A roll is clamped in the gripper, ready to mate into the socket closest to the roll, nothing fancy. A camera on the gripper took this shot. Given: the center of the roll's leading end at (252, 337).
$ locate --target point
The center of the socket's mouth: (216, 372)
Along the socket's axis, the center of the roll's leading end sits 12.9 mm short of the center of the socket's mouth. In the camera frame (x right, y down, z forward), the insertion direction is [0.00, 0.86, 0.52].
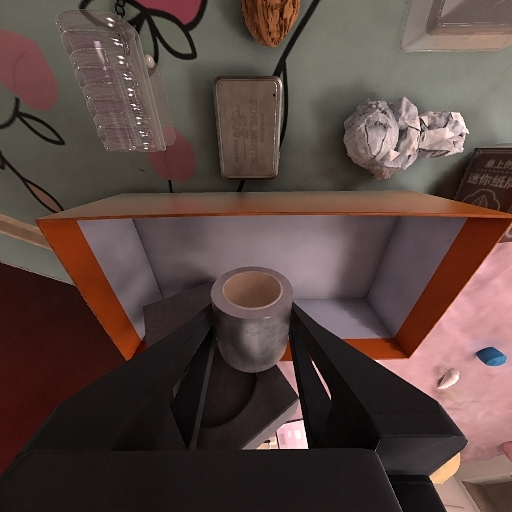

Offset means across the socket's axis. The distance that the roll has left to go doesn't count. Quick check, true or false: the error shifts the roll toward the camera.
False
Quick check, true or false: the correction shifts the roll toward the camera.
True
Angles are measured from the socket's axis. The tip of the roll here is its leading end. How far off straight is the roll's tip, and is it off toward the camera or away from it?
3°, toward the camera
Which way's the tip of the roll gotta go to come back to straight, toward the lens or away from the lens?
Away
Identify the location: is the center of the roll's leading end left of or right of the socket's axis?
Right
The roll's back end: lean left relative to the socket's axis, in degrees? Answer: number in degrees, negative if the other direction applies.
-1
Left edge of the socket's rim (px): (173, 382)
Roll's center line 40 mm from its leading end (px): (252, 291)
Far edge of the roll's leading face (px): (247, 312)
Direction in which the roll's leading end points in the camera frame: [0.00, 0.88, 0.47]
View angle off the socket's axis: 27 degrees
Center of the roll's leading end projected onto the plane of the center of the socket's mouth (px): (252, 348)
